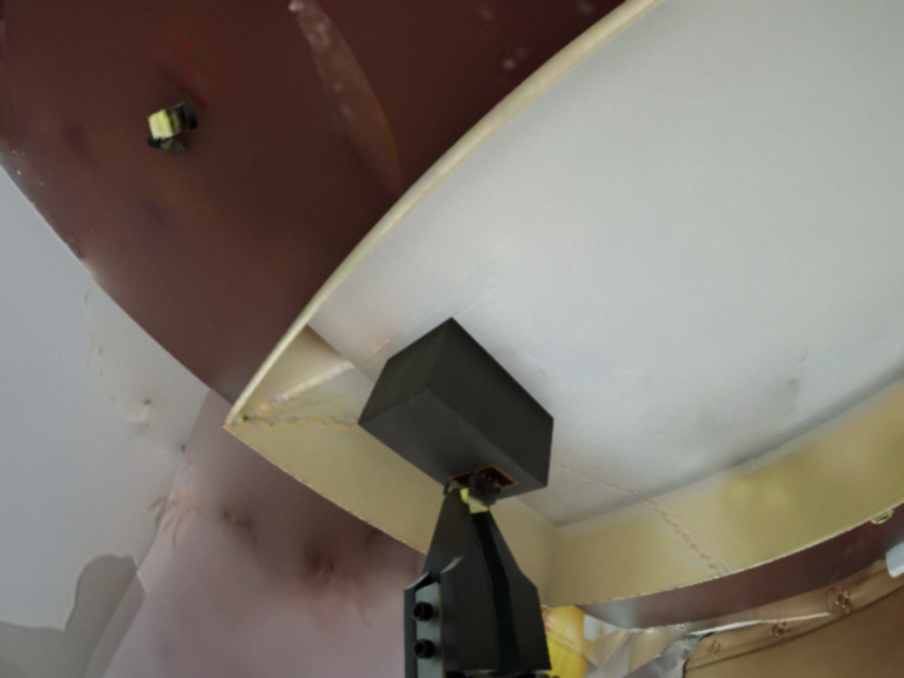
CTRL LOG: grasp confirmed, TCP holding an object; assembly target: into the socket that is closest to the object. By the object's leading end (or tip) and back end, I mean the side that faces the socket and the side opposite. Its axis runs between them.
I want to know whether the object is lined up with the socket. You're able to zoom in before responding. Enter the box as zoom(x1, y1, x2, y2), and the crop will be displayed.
zoom(400, 410, 540, 550)
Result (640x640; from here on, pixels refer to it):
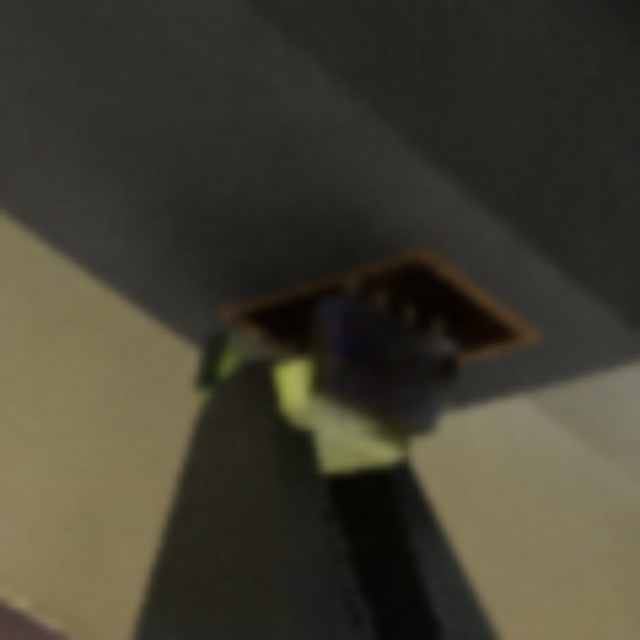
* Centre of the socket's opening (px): (379, 327)
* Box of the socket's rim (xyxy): [238, 258, 524, 386]
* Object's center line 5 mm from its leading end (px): (321, 383)
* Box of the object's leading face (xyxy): [231, 276, 444, 357]
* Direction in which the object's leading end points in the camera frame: [0.21, -0.74, 0.64]
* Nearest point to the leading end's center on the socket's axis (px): (375, 343)
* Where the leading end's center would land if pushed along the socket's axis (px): (339, 302)
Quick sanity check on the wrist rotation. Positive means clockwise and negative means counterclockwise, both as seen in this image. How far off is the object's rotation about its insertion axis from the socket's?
-8.1°
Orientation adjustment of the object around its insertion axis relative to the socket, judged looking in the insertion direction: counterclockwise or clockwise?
clockwise
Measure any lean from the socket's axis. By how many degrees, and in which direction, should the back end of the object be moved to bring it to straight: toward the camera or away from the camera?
7.7°, toward the camera
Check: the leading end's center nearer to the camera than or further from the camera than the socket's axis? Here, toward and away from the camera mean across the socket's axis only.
Nearer
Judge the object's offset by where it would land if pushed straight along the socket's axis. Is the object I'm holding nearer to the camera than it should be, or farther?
It's nearer than it should be.
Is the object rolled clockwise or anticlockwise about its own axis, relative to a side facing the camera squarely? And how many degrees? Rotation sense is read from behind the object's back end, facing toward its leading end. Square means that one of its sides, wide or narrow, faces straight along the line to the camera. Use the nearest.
Clockwise, 33.8°
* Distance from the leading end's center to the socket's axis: 3.9 mm
